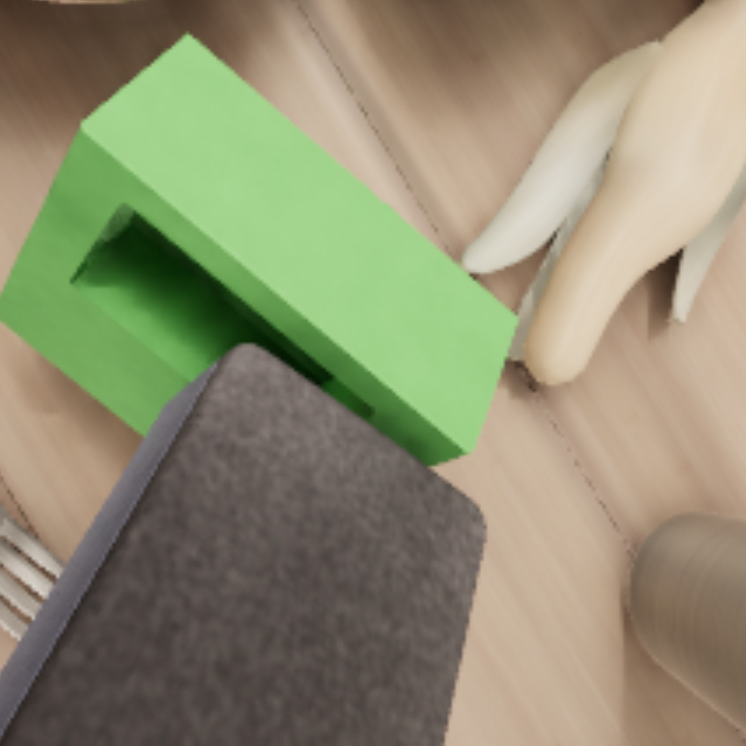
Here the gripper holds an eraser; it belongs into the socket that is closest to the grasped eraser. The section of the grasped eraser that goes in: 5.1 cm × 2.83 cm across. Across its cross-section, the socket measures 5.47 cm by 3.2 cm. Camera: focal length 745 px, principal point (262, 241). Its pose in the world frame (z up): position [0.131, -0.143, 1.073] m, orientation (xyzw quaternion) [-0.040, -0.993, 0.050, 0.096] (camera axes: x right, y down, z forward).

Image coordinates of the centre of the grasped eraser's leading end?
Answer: (327, 445)
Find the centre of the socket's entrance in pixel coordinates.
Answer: (211, 342)
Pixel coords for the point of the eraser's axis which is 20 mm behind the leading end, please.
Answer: (284, 552)
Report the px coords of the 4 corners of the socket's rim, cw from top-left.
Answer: (121, 199), (378, 413), (284, 459), (69, 282)
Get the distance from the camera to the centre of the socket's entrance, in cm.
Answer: 13.5 cm
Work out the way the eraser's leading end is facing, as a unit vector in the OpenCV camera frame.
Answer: [0.39, -0.64, 0.66]
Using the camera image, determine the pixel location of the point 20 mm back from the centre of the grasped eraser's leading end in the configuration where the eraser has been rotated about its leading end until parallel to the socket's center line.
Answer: (275, 548)
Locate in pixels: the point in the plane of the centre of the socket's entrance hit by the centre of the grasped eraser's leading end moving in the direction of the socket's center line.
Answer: (338, 423)
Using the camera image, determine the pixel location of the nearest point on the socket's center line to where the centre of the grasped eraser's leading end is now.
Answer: (197, 362)
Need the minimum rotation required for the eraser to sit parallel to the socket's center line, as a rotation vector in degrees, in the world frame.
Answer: [0, 3, -3]
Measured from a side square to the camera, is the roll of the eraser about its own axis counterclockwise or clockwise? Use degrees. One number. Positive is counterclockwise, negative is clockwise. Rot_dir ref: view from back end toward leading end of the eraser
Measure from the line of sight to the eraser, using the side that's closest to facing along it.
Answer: -23
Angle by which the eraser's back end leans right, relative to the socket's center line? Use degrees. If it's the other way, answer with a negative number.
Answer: +4
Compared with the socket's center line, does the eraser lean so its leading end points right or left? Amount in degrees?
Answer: 4° left
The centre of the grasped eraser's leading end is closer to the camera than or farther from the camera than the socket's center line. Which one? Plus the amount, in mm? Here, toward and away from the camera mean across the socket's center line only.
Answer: 0.4 mm farther
